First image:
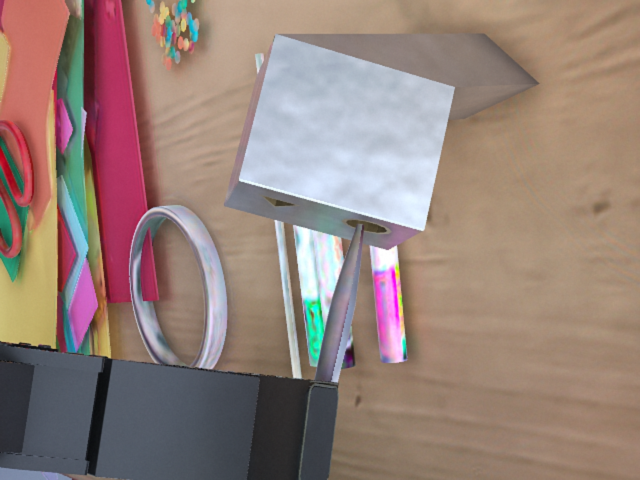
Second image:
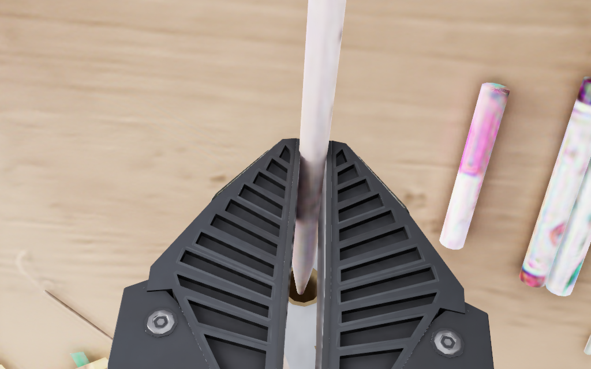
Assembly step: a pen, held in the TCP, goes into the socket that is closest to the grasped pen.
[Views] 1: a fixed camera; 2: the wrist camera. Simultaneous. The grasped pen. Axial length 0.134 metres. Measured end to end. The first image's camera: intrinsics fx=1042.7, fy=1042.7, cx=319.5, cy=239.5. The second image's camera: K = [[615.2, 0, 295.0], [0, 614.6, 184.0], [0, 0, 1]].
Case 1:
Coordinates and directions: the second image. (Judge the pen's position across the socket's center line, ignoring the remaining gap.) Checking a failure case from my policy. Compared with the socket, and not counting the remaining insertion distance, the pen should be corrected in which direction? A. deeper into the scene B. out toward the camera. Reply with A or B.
A

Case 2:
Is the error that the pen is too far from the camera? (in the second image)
No
